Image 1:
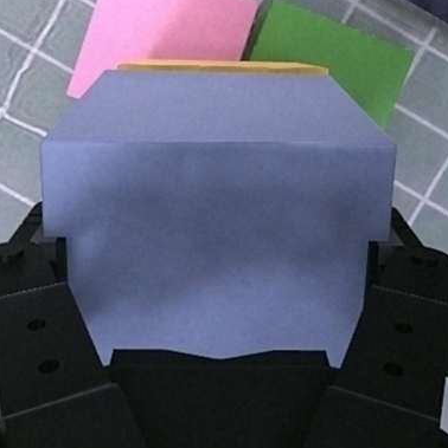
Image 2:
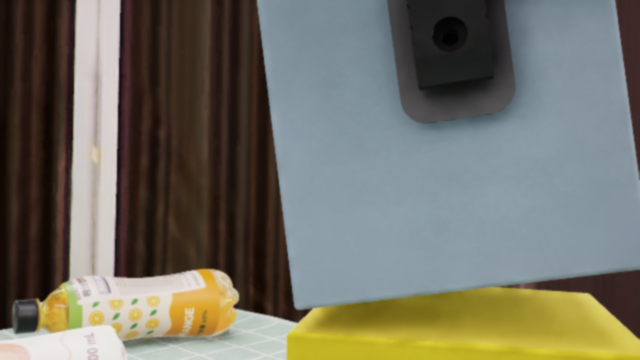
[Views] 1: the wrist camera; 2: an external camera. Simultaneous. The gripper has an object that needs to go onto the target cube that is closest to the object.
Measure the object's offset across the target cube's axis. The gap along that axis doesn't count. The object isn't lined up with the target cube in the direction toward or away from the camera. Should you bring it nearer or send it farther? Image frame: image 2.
Nearer
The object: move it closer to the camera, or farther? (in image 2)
Closer
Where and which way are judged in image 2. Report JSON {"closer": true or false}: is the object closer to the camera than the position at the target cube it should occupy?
{"closer": false}
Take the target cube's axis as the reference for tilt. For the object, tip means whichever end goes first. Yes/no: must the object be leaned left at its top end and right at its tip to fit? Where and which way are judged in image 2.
no
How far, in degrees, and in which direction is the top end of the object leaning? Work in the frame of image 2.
10° to the left
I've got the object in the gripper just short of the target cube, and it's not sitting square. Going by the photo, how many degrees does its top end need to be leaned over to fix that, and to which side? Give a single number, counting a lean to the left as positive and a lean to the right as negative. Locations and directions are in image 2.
-10°
